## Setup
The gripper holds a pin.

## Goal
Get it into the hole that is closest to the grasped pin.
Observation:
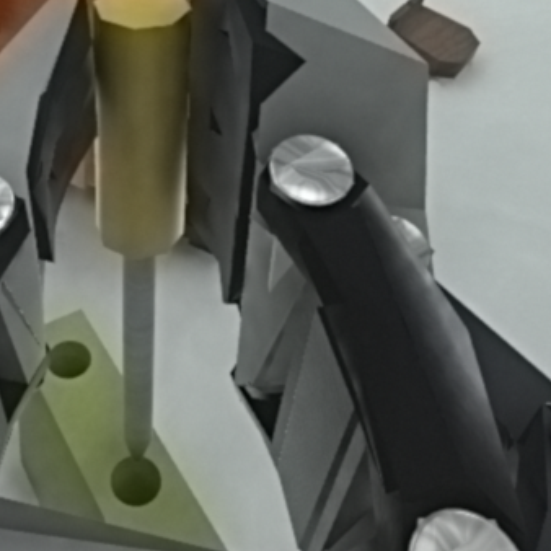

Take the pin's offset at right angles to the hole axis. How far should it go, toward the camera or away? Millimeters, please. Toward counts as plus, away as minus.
+3.7 mm

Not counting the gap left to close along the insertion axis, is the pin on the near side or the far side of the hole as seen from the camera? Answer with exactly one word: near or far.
far
